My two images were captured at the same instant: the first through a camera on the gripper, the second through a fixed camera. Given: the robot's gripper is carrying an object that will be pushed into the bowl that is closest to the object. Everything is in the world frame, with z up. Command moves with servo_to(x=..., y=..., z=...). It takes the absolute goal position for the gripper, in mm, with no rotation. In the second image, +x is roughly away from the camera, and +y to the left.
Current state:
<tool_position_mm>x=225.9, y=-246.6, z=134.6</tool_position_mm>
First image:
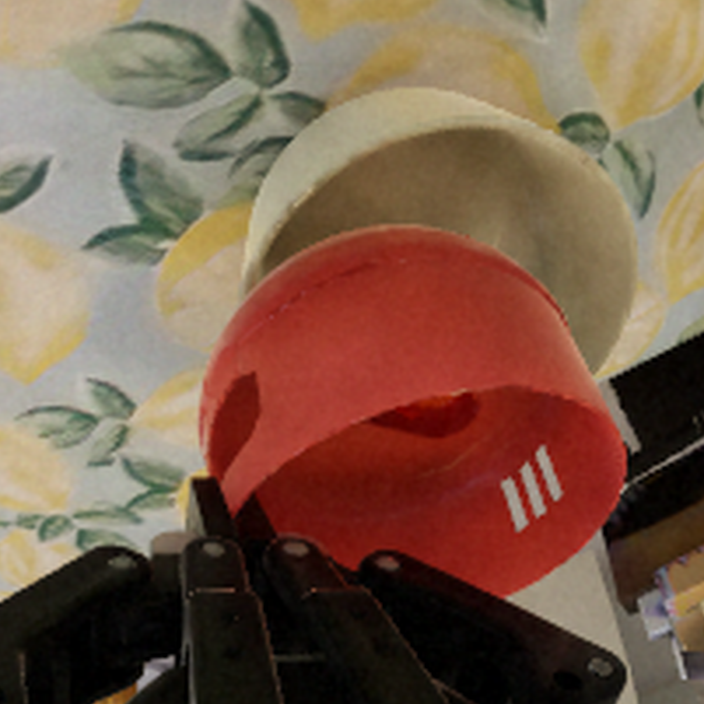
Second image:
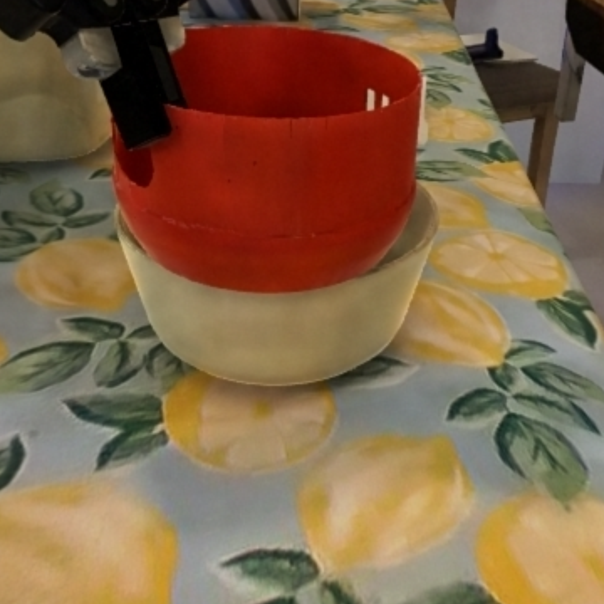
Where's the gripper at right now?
x=225.9, y=-246.6, z=134.6
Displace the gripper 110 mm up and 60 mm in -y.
servo_to(x=225.9, y=-306.6, z=244.6)
